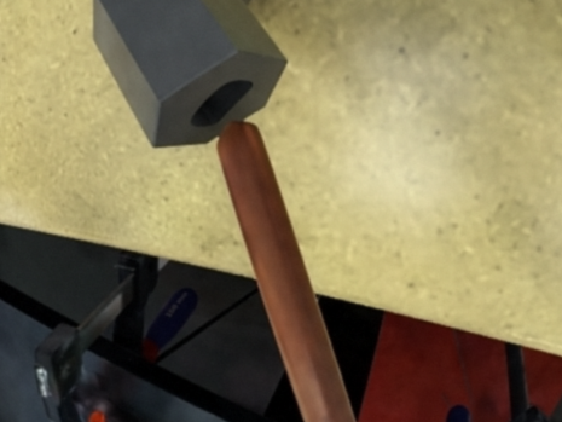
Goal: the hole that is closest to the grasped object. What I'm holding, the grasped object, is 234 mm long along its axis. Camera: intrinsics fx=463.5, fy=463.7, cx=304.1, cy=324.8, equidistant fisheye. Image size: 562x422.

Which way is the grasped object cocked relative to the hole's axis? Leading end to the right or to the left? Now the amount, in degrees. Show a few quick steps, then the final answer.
Leading end at (231,123)
50 mm back along its center line: (299,331)
If it were straight, that would be at (346,309)
The difference has a component of 50.5 px to the left
At about 4.68 px/mm, that's 50.5 / 4.68 = 10.8 mm
Its tail end leans asin(10.8 / 50) = 12° that way, so its leading end points to the right
Answer: 12 degrees right
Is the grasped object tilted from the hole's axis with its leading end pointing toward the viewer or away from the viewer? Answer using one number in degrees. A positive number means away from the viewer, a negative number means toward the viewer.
5
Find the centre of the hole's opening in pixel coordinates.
(219,104)
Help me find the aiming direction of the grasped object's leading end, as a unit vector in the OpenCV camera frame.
[-0.31, -0.95, 0.02]
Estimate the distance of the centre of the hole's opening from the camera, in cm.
11.2 cm
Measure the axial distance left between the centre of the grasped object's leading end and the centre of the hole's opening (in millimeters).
5.9
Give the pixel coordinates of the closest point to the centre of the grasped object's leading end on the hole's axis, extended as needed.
(231,122)
